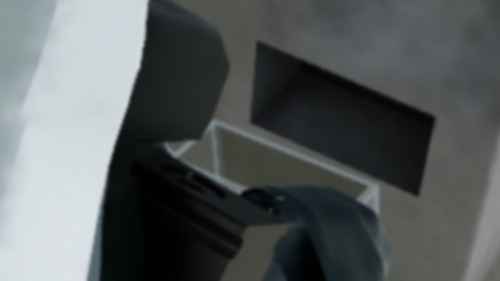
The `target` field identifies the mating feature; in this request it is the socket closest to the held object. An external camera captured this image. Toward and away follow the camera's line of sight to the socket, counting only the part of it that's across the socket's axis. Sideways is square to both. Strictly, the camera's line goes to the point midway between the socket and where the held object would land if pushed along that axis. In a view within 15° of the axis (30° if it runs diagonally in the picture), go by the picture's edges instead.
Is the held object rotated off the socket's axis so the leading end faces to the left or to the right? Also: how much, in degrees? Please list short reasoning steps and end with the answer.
Leading end at (296, 190)
10 mm back along its center line: (257, 227)
If it were straight, that would be at (262, 228)
The difference has a component of 4.4 px to the left
At about 6.94 px/mm, that's 4.4 / 6.94 = 0.6 mm
Its back end leans asin(0.6 / 10) = 3° that way, so its leading end points to the right
=> right, 3°

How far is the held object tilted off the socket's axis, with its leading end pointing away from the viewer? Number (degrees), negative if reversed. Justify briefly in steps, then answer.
If it were straight, the held object would be seen about 48° from end-on
It's seen about 52° from end-on
Its back end leans 52 - 48 = 4° away from the viewer, so its leading end points toward the viewer
=> -4

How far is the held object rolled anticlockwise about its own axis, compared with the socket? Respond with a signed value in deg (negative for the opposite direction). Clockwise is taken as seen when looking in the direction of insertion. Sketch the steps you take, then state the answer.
Across its leading end, its midline runs from (217, 157) to (378, 223)
Matched to the socket, that would run from (217, 148) to (377, 232)
So it's rolled about 7° anticlockwise
=> 7

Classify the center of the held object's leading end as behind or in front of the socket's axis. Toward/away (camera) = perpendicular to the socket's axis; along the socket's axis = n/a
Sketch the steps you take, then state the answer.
Leading end at (296, 190), socket at (339, 120)
Gap along the axis ≈ 13.2 mm
Pushed straight in, it lands at (337, 142)
Its miss has a component of 18.1 px away from the viewer
Scale that way ≈ 4.52 px/mm
Offset = 18.1 / 4.52 = 4.0 mm
=> behind
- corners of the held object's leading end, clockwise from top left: (214, 118), (378, 184), (378, 260), (221, 194)
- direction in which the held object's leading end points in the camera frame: [0.47, -0.58, 0.66]
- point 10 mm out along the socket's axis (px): (307, 155)
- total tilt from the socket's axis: 5°
